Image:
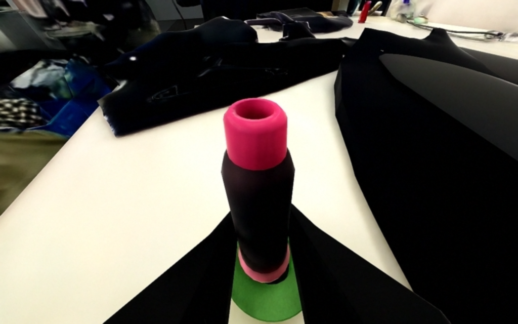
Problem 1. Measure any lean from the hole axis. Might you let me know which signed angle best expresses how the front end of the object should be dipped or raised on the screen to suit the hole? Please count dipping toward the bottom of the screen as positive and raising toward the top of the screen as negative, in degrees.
-3°
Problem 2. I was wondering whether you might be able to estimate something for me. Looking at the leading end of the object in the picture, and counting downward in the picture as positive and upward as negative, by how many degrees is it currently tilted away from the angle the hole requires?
+3°
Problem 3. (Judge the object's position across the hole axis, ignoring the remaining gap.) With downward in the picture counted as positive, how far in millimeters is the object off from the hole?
+2 mm
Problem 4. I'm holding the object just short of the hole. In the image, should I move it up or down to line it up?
up
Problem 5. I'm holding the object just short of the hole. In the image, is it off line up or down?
down
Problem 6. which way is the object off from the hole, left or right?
left
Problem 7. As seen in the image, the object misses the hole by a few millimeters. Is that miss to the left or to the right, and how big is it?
To the left, 5 mm
